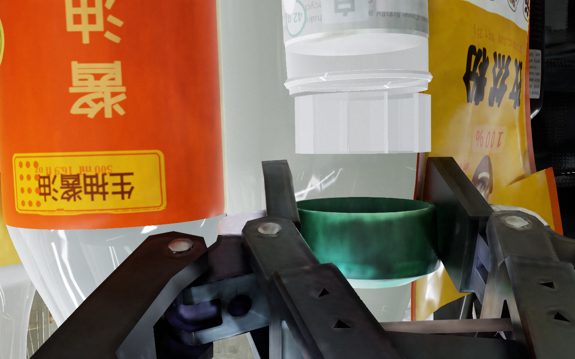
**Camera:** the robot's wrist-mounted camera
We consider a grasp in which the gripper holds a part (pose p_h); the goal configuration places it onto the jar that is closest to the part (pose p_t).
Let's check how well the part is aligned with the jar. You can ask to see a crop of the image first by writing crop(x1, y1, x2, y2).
crop(200, 50, 460, 310)
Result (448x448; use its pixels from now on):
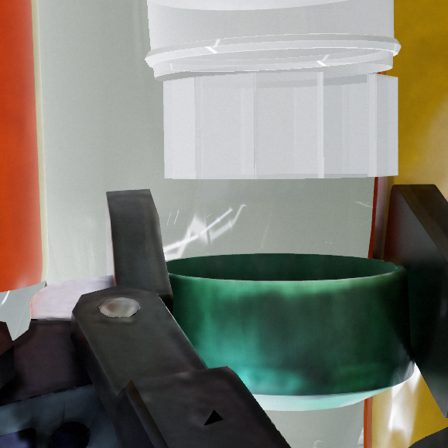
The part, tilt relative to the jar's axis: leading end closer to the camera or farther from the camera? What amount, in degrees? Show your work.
Leading end at (275, 265)
10 mm back along its center line: (275, 328)
If it were straight, that would be at (276, 328)
The difference has a component of 0.1 px farther from the camera
At about 1.06 px/mm, that's 0.1 / 1.06 = 0.1 mm
Its back end leans asin(0.1 / 10) = 1° that way, so its leading end points closer to the camera
Answer: 1° closer
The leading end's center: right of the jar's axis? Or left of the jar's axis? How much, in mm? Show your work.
Leading end at (275, 265), jar at (277, 177)
Gap along the axis ≈ 13.9 mm
Pushed straight on, it lands at (274, 177)
Its miss has a component of 3.2 px left
Scale that way ≈ 6.47 px/mm
Offset = 3.2 / 6.47 = 0.5 mm
Answer: 0.5 mm left
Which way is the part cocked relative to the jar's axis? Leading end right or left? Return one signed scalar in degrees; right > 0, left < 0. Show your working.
Leading end at (275, 265)
10 mm back along its center line: (275, 328)
If it were straight, that would be at (276, 328)
The difference has a component of 0.9 px left
At about 6.38 px/mm, that's 0.9 / 6.38 = 0.1 mm
Its back end leans asin(0.1 / 10) = 1° that way, so its leading end points right
Answer: 1
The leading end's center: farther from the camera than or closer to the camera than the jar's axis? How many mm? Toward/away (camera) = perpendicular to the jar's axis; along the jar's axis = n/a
Can't tell exactly from this view: probably between 3.0 mm closer and 24.0 mm farther. I'd look again from closer, or from another side.
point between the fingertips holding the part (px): (266, 235)
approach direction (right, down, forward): [-0.02, -1.00, -0.06]
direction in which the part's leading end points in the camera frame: [-0.01, -1.00, -0.07]
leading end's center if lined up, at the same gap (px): (278, 266)
